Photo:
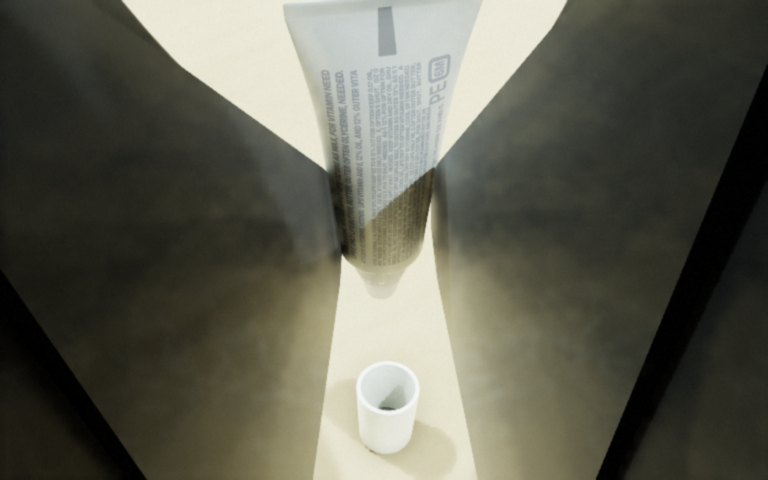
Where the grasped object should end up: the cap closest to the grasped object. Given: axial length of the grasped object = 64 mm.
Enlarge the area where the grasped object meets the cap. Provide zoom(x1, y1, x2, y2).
zoom(160, 120, 510, 470)
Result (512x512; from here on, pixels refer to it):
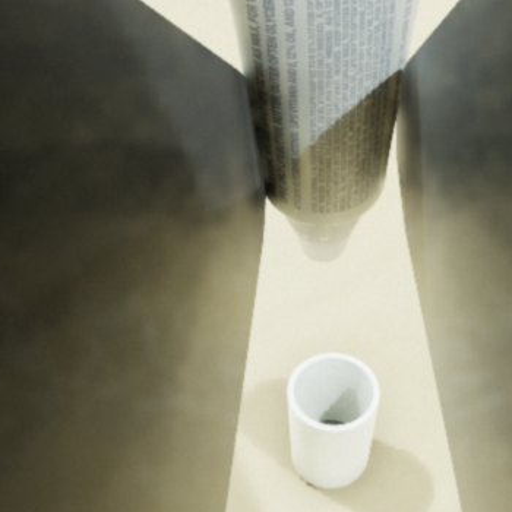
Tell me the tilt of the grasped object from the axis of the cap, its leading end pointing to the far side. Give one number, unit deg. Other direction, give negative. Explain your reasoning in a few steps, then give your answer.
If it were straight, the grasped object would be seen about 45° from end-on
It's seen about 33° from end-on
Its top leans 45 - 33 = 12° to the near side, so its leading end points to the far side
So: +12
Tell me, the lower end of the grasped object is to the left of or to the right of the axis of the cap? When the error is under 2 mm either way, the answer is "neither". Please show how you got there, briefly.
Leading end at (323, 243), cap at (333, 390)
Gap along the axis ≈ 30.7 mm
Pushed straight in, it lands at (316, 375)
Its miss has a component of 18.2 px left
Scale that way ≈ 6.12 px/mm
Offset = 18.2 / 6.12 = 3.0 mm
So: left
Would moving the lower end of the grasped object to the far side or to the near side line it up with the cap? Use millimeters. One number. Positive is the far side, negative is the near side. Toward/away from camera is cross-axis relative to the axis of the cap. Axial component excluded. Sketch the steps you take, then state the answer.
Leading end at (323, 243), cap at (333, 390)
Gap along the axis ≈ 30.7 mm
Pushed straight in, it lands at (316, 375)
Its miss has a component of 14.1 px to the far side
Scale that way ≈ 5.12 px/mm
Offset = 14.1 / 5.12 = 2.8 mm
So: -2.8
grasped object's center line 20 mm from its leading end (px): (324, 154)
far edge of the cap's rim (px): (335, 357)
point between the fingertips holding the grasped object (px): (323, 119)
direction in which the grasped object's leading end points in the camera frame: [-0.01, 0.61, 0.79]
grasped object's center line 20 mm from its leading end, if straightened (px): (328, 131)
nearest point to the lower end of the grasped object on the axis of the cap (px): (343, 259)
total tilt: 12°
